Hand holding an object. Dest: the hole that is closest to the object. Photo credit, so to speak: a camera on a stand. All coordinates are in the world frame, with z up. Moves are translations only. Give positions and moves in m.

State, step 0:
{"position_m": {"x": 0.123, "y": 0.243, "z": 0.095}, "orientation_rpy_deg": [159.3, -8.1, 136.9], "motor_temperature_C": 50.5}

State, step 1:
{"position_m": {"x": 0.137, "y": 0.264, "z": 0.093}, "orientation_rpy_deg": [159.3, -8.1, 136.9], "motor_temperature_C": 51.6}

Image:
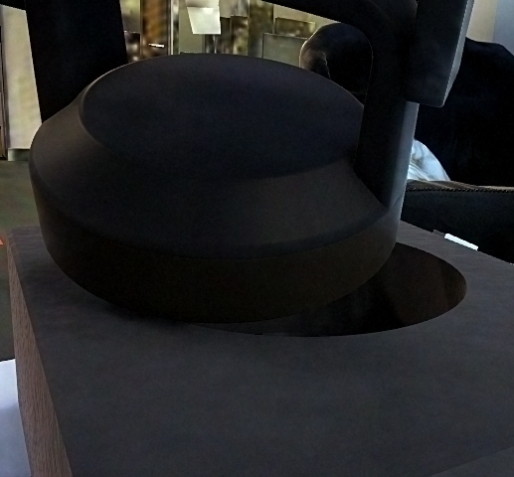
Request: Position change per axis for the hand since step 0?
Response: {"x": 0.014, "y": 0.021, "z": -0.002}
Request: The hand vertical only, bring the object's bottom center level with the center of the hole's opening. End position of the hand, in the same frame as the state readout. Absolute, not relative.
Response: {"x": 0.137, "y": 0.264, "z": 0.079}
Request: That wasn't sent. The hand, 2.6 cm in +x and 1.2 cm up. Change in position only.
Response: {"x": 0.026, "y": 0.000, "z": 0.012}
